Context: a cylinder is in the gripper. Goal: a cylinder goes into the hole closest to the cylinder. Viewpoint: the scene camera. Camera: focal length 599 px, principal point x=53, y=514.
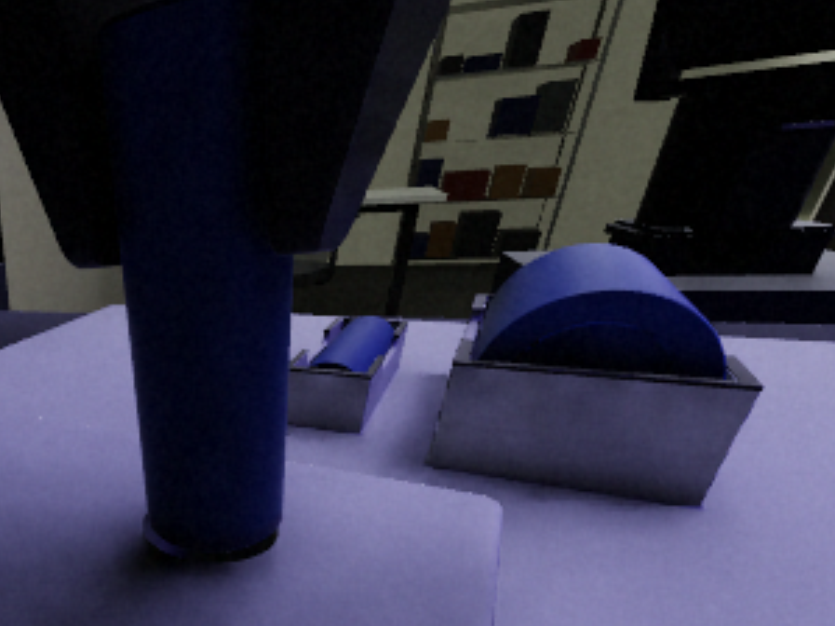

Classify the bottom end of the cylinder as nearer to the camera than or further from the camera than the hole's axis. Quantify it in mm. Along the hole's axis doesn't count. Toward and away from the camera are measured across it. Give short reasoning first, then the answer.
Lower end at x=213, y=515, hole at x=208, y=524
Gap along the axis ≈ 2.6 mm
Pushed straight in, it lands at x=212, y=533
Its miss has a component of 8.2 px nearer to the camera
Scale that way ≈ 4.01 px/mm
Offset = 8.2 / 4.01 = 2.0 mm
Answer: Nearer, 2.0 mm

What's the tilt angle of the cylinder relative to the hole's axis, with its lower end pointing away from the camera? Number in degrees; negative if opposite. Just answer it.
5

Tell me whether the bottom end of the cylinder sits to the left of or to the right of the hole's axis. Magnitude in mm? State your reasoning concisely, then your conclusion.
Lower end at x=213, y=515, hole at x=208, y=524
Gap along the axis ≈ 2.6 mm
Pushed straight in, it lands at x=212, y=533
Its miss has a component of 4.5 px to the right
Scale that way ≈ 8.09 px/mm
Offset = 4.5 / 8.09 = 0.6 mm
Answer: Right, 0.6 mm

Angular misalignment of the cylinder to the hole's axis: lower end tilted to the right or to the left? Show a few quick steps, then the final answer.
Lower end at x=213, y=515
30 mm back along its center line: x=204, y=260
If it were straight, that would be at x=232, y=253
The difference has a component of 27.1 px to the left
At about 10.52 px/mm, that's 27.1 / 10.52 = 2.6 mm
Its rear end leans asin(2.6 / 30) = 5° that way, so its lower end points to the right
Answer: Right

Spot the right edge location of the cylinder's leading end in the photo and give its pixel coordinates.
x=282, y=515

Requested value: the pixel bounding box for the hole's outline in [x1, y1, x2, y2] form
[142, 494, 277, 561]

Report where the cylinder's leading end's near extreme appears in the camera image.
x=211, y=555

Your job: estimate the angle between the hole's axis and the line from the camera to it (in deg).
60°

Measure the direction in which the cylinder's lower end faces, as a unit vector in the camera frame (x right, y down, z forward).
[0.17, 0.83, 0.53]

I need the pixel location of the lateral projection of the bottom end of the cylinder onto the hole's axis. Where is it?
x=209, y=507
